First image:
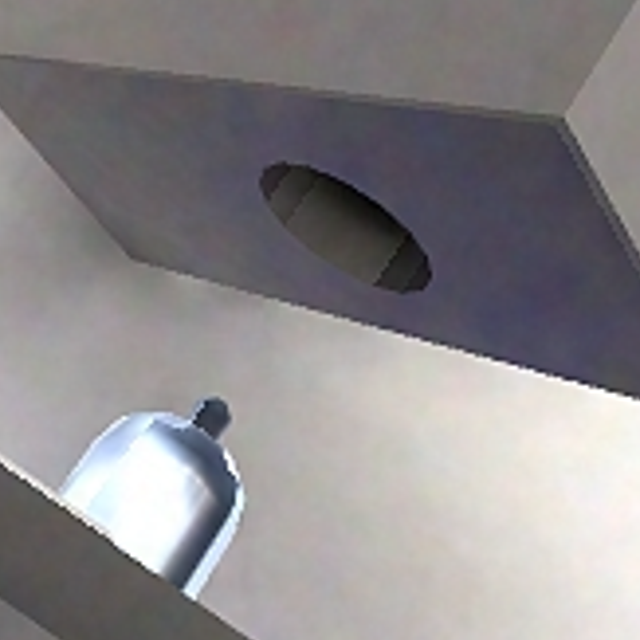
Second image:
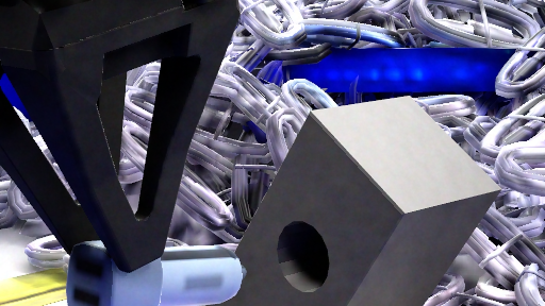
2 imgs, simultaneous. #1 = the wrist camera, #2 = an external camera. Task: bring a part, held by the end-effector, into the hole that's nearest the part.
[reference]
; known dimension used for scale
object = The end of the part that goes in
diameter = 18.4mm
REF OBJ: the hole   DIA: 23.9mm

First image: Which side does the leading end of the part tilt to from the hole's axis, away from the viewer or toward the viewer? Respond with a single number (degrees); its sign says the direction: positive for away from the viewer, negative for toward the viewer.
7.9

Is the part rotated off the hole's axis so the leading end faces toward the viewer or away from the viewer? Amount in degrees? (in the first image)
7.9° away

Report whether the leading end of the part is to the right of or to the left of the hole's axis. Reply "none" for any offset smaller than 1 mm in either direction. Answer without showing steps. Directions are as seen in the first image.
none

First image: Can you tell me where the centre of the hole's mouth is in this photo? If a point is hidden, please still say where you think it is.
(343, 229)

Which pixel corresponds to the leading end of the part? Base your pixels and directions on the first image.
(220, 402)

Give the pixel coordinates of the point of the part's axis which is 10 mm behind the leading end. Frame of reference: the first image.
(173, 473)

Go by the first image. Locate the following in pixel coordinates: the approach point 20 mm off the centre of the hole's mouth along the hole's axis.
(253, 362)

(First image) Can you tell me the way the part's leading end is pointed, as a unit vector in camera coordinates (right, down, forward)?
[0.52, -0.69, 0.50]

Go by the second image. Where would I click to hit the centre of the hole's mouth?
(302, 256)

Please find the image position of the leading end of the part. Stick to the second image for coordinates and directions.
(244, 272)

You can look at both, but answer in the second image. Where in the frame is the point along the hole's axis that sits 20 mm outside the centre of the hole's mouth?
(259, 268)

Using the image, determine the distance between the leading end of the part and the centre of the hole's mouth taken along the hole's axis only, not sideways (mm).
26.0

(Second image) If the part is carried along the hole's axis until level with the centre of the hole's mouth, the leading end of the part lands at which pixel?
(301, 257)

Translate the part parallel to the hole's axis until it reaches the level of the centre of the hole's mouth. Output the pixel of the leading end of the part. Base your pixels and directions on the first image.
(339, 227)
